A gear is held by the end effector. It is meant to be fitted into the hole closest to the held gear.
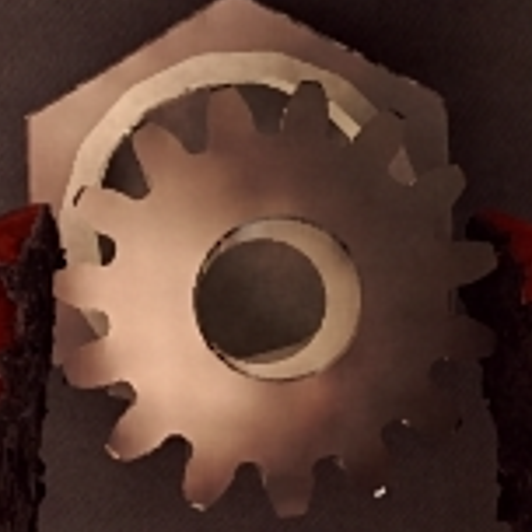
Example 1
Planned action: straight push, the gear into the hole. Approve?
No. Swing the gear's rear end 11° down in the image, pivoting on its leading end. Move the gear 0.001 m left and 0.006 m up in the image. Then guide it straight in.
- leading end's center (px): (261, 301)
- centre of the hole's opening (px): (244, 231)
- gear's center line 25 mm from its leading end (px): (279, 298)
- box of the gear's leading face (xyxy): [81, 128, 436, 473]
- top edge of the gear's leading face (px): (259, 127)
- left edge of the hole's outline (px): (85, 230)
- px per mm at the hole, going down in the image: 7.1
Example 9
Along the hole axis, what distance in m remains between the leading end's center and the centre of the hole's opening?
Hard to tell from nearly end-on: about 0.017 to 0.031 m. A side view would settle it.
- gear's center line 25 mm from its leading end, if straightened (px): (287, 347)
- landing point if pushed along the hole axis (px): (248, 276)
